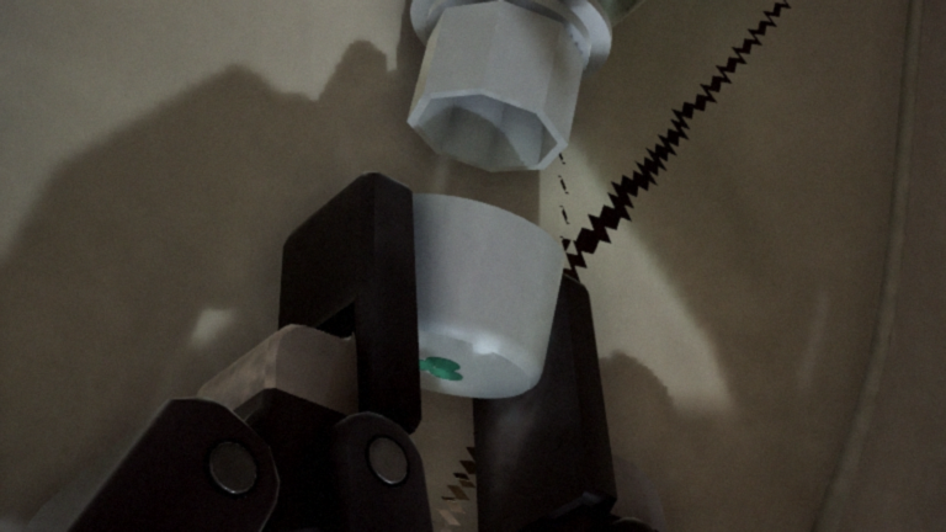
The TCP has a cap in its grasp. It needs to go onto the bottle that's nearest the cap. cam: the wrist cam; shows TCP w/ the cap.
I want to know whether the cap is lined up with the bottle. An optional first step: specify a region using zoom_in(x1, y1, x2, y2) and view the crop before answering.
zoom_in(300, 0, 760, 460)
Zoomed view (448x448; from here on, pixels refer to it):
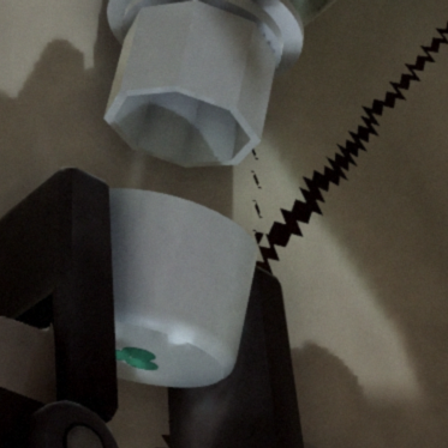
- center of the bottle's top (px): (180, 129)
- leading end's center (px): (159, 237)
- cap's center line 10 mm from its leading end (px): (144, 297)
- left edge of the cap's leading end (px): (62, 213)
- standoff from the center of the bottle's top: 17 mm
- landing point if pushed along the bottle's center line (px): (182, 138)
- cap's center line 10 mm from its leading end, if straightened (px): (145, 297)
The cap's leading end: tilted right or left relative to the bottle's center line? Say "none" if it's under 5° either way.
none
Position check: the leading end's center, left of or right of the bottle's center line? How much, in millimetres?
1 mm right
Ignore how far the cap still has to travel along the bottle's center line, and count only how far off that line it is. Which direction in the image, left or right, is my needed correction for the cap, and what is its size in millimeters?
Left, 1 mm
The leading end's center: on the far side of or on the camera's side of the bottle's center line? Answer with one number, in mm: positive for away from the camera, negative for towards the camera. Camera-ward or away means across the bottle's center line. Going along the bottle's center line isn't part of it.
2
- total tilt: 1°
